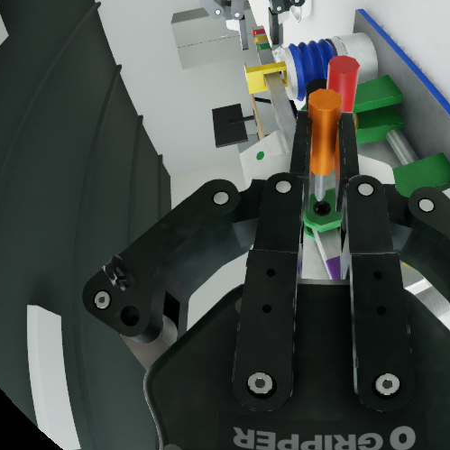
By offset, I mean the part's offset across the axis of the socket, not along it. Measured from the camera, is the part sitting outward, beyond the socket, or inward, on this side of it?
Outward

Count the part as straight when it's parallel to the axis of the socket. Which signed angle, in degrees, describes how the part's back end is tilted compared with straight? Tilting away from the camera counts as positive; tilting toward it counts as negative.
+3°

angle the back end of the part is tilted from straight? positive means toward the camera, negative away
-3°

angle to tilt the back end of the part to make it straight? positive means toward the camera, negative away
+3°

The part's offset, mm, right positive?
-1.8 mm
